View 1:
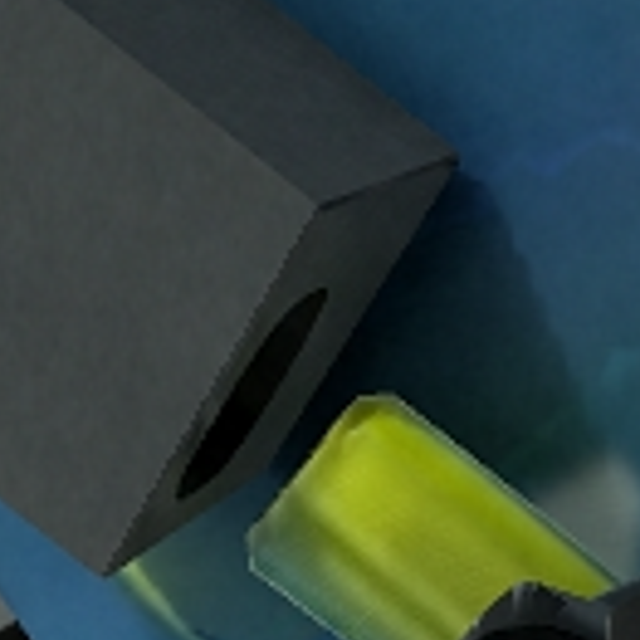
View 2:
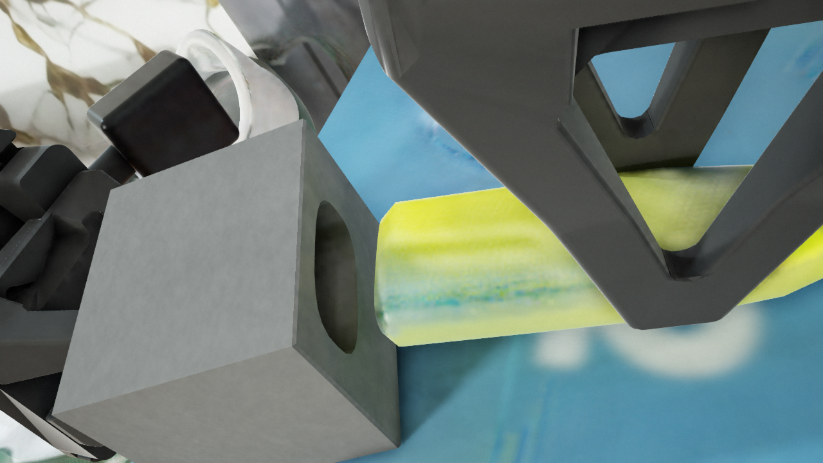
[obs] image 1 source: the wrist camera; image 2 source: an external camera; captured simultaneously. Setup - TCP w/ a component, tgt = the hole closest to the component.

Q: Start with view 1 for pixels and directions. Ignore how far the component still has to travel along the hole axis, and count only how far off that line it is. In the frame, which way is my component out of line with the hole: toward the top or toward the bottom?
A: bottom
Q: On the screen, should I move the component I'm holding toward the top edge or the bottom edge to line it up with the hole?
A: top
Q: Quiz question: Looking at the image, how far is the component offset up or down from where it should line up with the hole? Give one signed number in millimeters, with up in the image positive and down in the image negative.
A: -2.9 mm
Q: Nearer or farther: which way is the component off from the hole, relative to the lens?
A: Farther
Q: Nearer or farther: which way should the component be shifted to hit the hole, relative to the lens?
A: Nearer
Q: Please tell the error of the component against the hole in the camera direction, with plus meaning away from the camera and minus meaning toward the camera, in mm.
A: +1.6 mm
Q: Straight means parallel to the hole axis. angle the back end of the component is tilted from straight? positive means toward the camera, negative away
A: -11°
